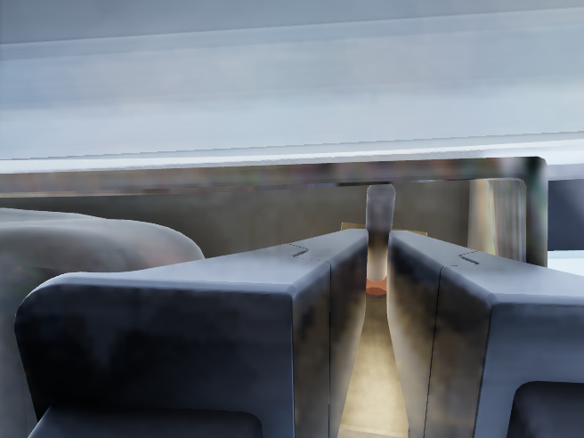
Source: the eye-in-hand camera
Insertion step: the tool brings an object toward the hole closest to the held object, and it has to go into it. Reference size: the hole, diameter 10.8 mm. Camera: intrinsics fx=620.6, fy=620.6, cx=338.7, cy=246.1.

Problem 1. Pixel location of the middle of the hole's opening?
(377, 274)

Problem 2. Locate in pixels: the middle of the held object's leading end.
(375, 272)

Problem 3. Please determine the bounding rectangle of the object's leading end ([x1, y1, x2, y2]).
[364, 262, 387, 282]

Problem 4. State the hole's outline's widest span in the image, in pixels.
45

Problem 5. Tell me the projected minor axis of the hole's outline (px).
40

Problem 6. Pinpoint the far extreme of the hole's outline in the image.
(379, 254)

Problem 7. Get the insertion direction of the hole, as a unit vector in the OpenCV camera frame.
[0.01, 0.47, 0.88]

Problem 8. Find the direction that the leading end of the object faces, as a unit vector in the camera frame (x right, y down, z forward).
[0.02, 0.52, 0.85]

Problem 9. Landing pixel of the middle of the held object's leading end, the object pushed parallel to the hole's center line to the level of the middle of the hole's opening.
(375, 276)

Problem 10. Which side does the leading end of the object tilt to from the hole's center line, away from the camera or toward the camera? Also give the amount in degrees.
3.5° toward

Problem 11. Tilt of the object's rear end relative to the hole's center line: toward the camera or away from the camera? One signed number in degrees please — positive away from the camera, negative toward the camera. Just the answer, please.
3.5

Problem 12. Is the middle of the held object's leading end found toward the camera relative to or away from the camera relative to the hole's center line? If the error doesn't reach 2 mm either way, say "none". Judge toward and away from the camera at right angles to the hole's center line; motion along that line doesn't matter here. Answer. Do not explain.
none
